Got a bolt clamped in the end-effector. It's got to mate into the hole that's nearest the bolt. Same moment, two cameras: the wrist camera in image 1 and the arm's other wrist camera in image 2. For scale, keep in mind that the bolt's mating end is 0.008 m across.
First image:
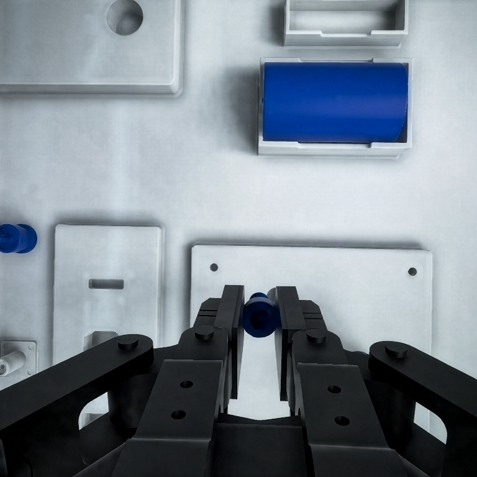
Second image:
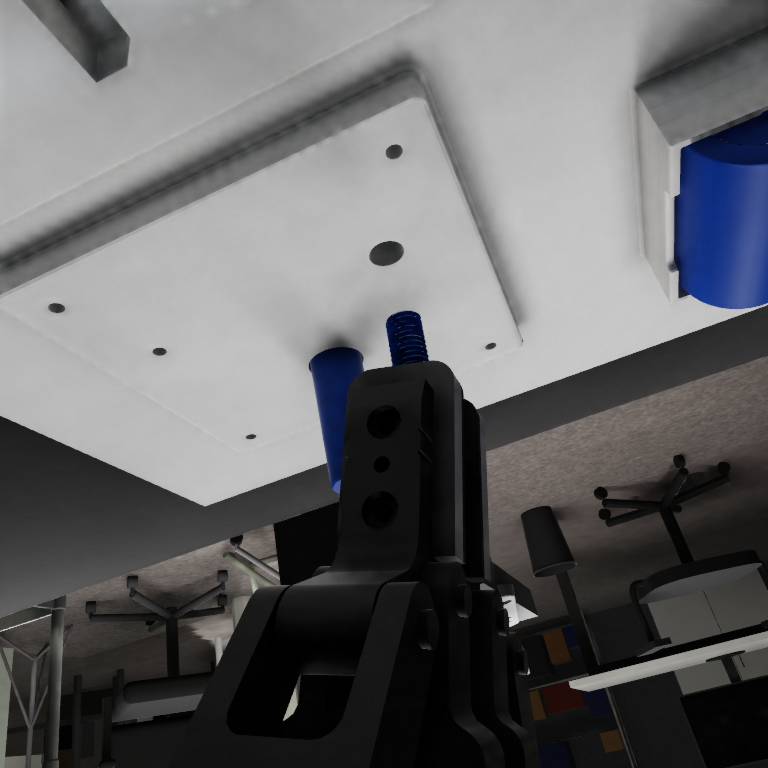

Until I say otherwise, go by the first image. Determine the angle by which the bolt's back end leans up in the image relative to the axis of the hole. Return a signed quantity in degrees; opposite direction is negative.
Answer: -4
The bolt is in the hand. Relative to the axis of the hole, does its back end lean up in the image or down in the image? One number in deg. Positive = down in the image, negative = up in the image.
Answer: 4
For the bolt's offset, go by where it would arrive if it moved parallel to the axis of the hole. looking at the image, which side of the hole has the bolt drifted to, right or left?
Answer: left
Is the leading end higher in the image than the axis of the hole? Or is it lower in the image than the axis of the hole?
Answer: Higher
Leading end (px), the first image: (258, 302)
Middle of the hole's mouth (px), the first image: (276, 297)
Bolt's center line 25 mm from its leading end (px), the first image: (259, 317)
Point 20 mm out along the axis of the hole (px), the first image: (277, 303)
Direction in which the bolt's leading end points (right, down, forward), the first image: [0.04, -0.07, 1.00]
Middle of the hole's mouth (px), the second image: (386, 254)
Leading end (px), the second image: (402, 319)
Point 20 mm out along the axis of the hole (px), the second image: (403, 316)
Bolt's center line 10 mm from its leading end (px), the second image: (409, 357)
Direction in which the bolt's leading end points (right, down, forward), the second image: [-0.13, -0.87, 0.48]
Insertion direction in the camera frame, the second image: [-0.20, -0.84, 0.50]
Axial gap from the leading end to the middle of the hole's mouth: 26.6 mm
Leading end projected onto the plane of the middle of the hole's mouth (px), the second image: (380, 233)
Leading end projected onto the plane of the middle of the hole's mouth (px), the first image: (258, 294)
